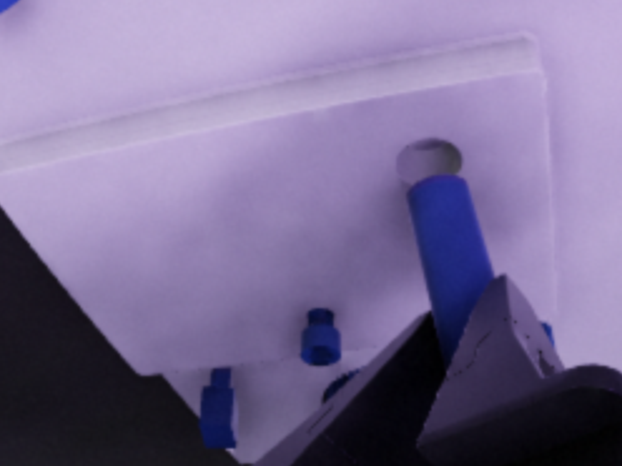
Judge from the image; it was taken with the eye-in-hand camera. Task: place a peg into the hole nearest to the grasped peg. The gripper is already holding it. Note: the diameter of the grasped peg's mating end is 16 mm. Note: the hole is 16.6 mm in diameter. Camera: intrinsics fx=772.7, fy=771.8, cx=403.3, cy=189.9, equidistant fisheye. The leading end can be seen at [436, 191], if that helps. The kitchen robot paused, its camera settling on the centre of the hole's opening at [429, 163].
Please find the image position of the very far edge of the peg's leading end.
[438, 208]
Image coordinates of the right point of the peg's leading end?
[468, 185]
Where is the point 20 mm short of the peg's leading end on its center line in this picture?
[455, 261]
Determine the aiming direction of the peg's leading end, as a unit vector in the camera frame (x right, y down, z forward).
[-0.19, -0.81, 0.55]
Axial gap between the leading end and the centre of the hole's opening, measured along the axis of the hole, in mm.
7.8 mm
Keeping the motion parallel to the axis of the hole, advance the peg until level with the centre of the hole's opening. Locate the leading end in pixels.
[433, 169]
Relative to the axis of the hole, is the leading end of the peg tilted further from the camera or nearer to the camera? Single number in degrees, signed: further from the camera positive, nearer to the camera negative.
-10
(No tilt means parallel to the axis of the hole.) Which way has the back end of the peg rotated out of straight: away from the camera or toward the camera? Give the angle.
Away from the camera, 10°
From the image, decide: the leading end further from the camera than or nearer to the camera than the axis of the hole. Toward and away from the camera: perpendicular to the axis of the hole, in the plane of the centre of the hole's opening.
Further
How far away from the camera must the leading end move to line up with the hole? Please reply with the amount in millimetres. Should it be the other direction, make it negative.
-2.3
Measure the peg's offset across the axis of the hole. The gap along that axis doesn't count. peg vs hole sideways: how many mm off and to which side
1.0 mm, right
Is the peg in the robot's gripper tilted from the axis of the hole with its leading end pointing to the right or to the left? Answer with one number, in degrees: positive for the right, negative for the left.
-6
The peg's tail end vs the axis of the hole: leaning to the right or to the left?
Right
